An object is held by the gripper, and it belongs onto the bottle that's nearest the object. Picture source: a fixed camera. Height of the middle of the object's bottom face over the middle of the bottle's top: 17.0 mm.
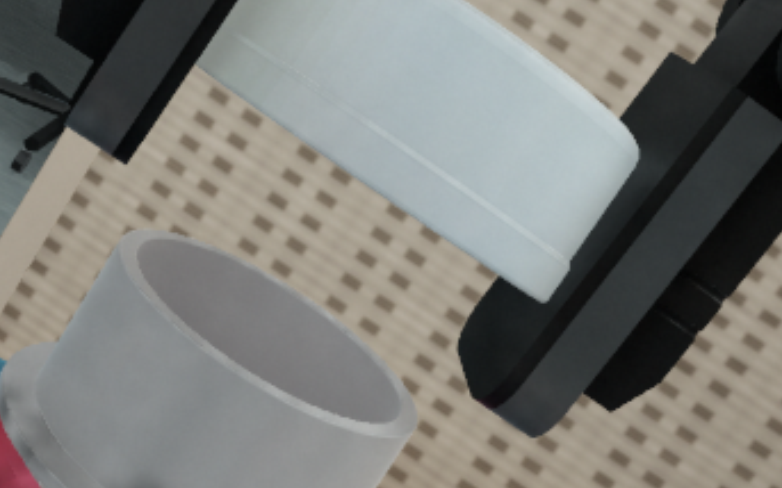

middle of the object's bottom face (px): (367, 181)
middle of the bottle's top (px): (272, 325)
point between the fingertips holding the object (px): (337, 213)
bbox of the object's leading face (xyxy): [190, 60, 544, 304]
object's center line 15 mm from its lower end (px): (457, 51)
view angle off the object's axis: 89 degrees
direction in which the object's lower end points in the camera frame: [-0.57, 0.82, 0.02]
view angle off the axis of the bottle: 73 degrees
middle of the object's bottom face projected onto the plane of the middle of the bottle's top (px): (272, 327)

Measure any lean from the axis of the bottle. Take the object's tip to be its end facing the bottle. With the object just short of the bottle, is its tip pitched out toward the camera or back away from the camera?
Out toward the camera

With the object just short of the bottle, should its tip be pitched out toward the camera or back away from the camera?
Back away from the camera

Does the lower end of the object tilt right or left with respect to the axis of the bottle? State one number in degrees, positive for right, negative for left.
-2

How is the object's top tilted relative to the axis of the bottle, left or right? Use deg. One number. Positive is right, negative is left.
2

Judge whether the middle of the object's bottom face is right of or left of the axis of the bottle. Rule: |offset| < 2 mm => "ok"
ok
